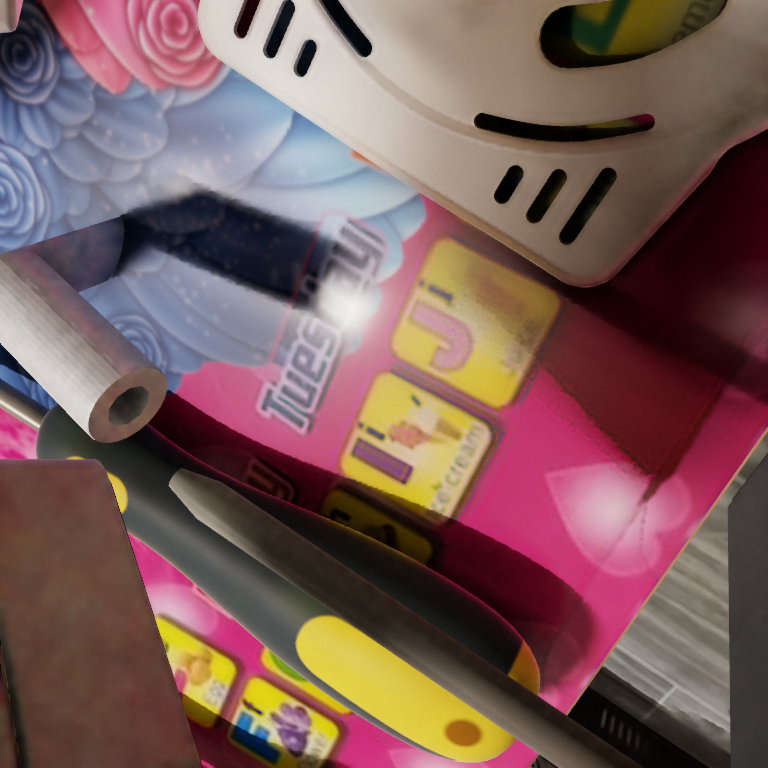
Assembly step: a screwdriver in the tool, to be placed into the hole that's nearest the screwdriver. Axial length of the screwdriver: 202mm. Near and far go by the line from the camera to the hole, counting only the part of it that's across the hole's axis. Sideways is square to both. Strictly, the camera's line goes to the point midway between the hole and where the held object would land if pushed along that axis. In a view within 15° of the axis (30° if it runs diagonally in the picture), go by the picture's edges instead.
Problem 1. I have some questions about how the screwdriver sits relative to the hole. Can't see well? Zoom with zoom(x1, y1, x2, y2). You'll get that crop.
zoom(0, 250, 380, 630)
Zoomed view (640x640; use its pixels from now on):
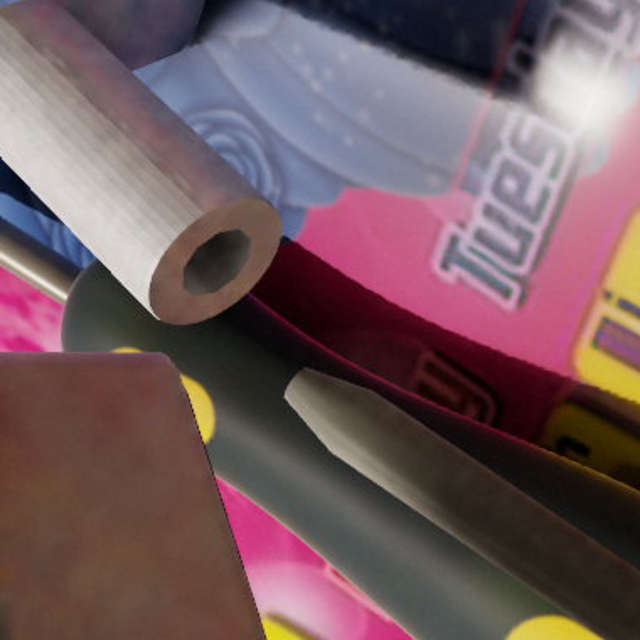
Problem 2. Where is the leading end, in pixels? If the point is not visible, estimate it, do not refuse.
[296, 382]
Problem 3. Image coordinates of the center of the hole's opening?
[217, 262]
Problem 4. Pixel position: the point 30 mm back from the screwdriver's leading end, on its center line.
[587, 582]
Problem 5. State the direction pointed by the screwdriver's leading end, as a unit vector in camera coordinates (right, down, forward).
[-0.83, -0.53, 0.15]
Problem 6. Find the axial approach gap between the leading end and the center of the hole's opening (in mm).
28.0 mm
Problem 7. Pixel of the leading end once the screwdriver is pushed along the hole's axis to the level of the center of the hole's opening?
[108, 193]
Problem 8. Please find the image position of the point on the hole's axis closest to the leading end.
[388, 432]
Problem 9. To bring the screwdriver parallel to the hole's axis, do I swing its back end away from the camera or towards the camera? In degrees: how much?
Towards, 12 degrees
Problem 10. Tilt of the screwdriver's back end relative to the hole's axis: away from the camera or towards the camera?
Away
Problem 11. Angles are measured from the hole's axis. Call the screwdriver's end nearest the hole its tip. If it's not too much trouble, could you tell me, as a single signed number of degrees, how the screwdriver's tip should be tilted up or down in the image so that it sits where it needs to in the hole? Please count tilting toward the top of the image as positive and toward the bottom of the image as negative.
+10°
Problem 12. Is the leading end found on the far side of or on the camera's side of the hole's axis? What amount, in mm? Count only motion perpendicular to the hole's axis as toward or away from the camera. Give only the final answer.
Camera's side, 20.3 mm
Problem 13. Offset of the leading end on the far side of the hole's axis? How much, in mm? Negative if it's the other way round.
-20.3
